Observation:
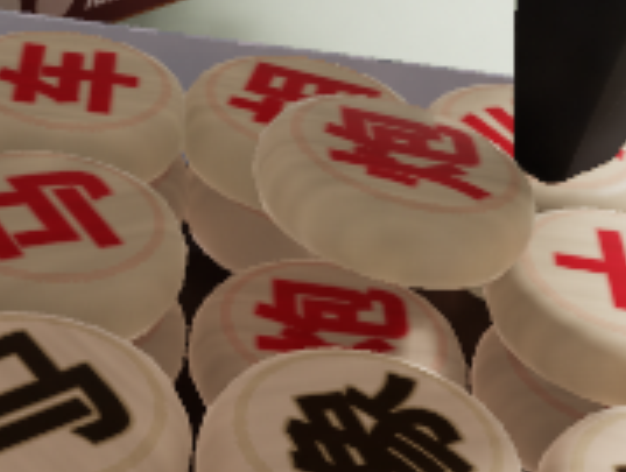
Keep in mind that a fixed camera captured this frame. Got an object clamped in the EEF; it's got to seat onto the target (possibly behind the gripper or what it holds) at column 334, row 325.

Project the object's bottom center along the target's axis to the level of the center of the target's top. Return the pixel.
[364, 314]
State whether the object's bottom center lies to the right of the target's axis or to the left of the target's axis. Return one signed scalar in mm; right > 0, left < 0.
3
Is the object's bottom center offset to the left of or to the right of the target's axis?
Right
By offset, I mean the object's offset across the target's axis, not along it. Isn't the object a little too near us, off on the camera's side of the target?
No
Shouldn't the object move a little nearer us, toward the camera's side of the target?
Yes
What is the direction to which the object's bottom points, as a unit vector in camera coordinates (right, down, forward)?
[-0.23, 0.91, 0.34]
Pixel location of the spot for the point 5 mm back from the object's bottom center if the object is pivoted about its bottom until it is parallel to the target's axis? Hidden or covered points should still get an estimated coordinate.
[392, 179]
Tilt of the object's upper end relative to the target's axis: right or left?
Right
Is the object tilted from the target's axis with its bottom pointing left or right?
Left
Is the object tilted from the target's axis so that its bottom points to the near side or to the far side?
Near side
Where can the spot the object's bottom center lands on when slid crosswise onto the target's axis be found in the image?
[352, 235]
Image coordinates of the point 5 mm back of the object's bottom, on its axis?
[397, 178]
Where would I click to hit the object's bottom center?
[383, 224]
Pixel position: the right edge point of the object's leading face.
[513, 262]
